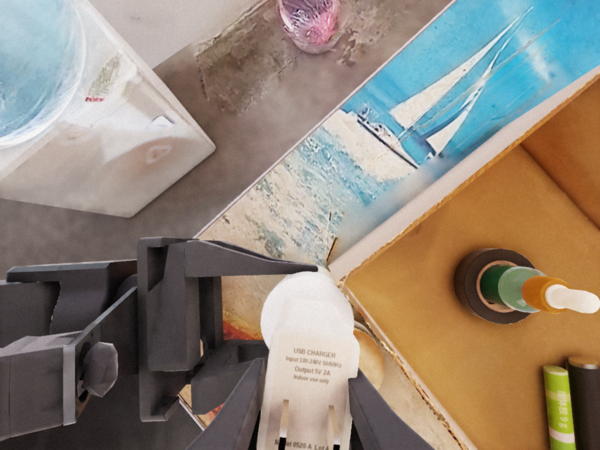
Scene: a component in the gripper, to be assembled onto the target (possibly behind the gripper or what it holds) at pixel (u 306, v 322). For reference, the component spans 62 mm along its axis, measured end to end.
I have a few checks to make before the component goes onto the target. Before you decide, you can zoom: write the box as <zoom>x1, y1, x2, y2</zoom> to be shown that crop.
<zoom>210, 180, 440, 410</zoom>
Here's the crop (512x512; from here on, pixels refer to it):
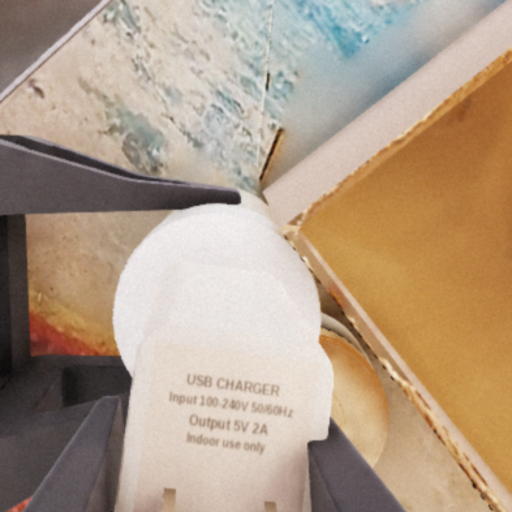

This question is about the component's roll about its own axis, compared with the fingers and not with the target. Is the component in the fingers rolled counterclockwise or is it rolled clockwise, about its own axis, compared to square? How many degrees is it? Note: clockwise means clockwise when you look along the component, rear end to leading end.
clockwise, 9 deg

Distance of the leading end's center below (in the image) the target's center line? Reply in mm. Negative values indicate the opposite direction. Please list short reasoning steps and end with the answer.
Leading end at (211, 364), target at (215, 317)
Gap along the axis ≈ 27.3 mm
Pushed straight on, it lands at (214, 327)
Its miss has a component of 9.7 px down in the image
Scale that way ≈ 4.22 px/mm
Offset = 9.7 / 4.22 = 2.3 mm
Final answer: 2.3

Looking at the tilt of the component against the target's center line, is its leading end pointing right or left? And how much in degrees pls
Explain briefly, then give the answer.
Leading end at (211, 364)
50 mm back along its center line: (221, 496)
If it were straight, that would be at (198, 498)
The difference has a component of 22.9 px right
At about 8.07 px/mm, that's 22.9 / 8.07 = 2.8 mm
Its rear end leans asin(2.8 / 50) = 3° that way, so its leading end points left
Final answer: left, 3 deg
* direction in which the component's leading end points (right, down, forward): [-0.01, 0.08, 1.00]
